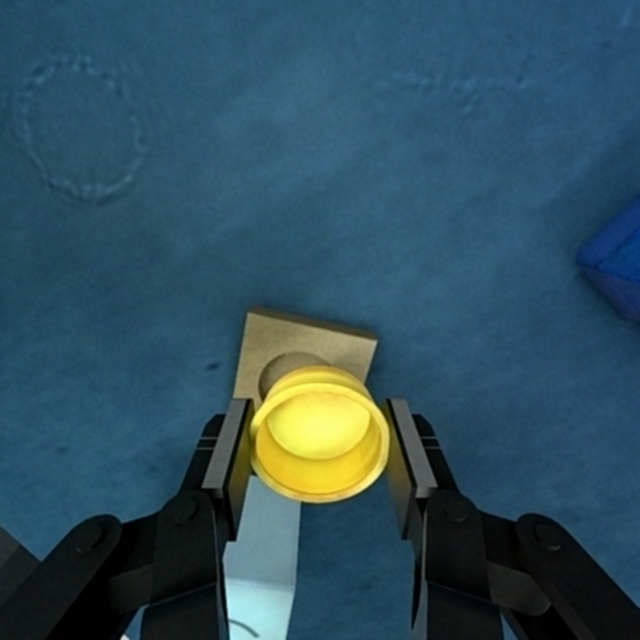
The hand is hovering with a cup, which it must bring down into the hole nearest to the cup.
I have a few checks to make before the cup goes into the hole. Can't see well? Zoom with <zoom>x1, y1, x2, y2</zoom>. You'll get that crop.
<zoom>150, 160, 510, 520</zoom>
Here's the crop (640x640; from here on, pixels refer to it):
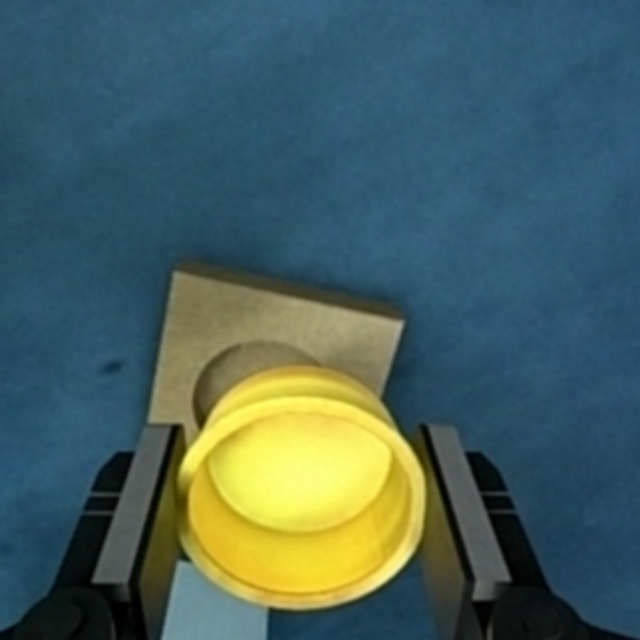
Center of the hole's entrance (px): [264, 405]
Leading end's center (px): [299, 451]
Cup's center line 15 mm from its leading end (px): [300, 498]
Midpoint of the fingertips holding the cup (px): [299, 474]
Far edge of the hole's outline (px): [261, 466]
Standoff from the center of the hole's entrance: 62.6 mm
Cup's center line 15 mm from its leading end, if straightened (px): [299, 498]
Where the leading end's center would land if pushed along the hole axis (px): [300, 332]

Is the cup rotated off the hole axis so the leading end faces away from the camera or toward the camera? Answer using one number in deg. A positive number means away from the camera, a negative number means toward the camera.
0

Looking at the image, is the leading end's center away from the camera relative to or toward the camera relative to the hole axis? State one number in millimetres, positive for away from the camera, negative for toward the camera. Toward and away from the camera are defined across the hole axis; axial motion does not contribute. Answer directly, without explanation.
-26.5

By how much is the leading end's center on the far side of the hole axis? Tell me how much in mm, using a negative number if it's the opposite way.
-26.5
